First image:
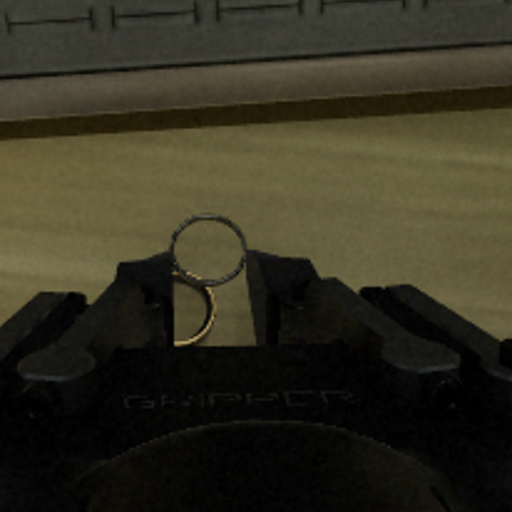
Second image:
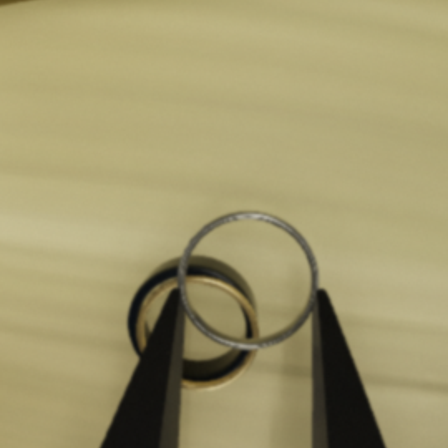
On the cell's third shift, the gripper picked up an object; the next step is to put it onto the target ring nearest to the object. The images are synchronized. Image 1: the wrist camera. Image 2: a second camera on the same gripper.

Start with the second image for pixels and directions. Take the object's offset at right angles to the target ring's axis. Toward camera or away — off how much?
14 mm toward the camera.
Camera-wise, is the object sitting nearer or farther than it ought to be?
nearer
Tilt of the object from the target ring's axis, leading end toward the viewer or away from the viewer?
Away
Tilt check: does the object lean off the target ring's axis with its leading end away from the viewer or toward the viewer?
Away
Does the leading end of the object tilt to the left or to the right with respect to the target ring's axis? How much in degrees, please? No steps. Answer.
0.0°
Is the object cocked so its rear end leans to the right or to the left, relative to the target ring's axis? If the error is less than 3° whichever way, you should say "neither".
neither
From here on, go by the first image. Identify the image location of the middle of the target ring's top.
(176, 306)
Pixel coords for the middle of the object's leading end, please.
(208, 251)
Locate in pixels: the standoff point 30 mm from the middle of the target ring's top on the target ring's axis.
(174, 266)
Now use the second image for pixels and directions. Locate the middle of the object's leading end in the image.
(248, 279)
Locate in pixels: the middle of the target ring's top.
(196, 337)
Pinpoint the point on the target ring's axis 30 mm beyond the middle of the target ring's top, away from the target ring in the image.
(168, 434)
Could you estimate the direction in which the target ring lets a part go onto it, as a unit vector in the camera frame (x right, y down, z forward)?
[0.07, -0.26, 0.96]
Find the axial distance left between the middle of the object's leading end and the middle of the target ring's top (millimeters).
7
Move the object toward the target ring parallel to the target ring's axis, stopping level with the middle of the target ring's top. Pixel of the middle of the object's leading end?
(249, 266)
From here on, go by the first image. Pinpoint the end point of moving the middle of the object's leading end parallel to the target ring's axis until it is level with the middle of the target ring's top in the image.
(207, 261)
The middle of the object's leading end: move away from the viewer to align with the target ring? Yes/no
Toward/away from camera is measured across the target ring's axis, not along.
No
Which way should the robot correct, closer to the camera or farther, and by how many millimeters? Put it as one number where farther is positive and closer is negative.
-13 mm
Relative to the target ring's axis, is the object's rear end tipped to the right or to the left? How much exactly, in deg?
0.5° right
